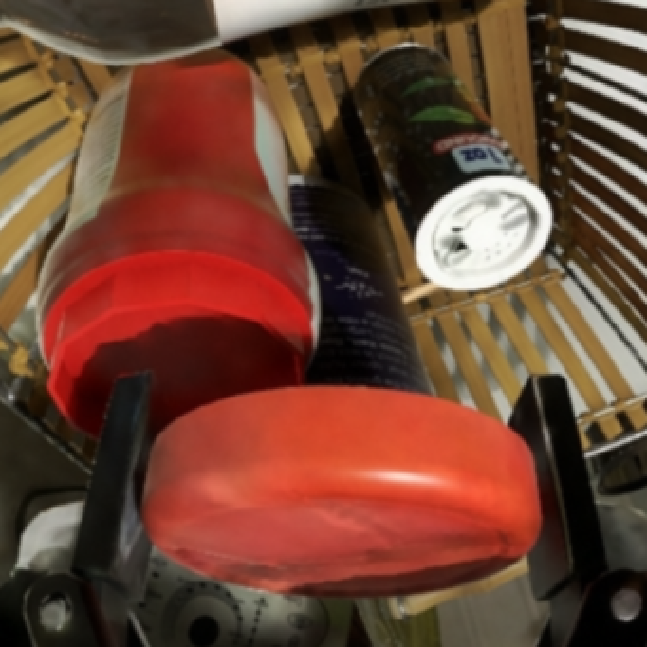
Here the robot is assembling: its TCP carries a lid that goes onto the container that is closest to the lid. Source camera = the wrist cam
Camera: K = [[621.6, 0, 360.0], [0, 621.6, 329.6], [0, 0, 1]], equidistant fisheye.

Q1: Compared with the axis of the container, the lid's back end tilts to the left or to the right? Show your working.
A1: Leading end at (342, 483)
10 mm back along its center line: (340, 539)
If it were straight, that would be at (352, 536)
The difference has a component of 11.5 px to the left
At about 6.07 px/mm, that's 11.5 / 6.07 = 1.9 mm
Its back end leans asin(1.9 / 10) = 11° that way, so its leading end points to the right
=> left

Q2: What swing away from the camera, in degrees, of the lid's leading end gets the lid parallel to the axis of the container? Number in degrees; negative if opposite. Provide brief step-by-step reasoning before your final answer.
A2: Leading end at (342, 483)
10 mm back along its center line: (340, 539)
If it were straight, that would be at (352, 536)
The difference has a component of 2.0 px further from the camera
At about 2.38 px/mm, that's 2.0 / 2.38 = 0.8 mm
Its back end leans asin(0.8 / 10) = 5° that way, so its leading end points nearer to the camera
=> 5

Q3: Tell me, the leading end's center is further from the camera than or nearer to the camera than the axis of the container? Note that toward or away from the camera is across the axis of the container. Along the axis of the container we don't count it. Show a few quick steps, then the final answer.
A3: Leading end at (342, 483), container at (178, 393)
Gap along the axis ≈ 34.3 mm
Pushed straight on, it lands at (312, 334)
Its miss has a component of 47.3 px nearer to the camera
Scale that way ≈ 2.99 px/mm
Offset = 47.3 / 2.99 = 15.8 mm
=> nearer
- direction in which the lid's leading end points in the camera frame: [0.01, -0.79, 0.61]
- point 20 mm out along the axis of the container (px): (180, 473)
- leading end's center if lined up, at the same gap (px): (183, 538)
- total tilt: 12 degrees
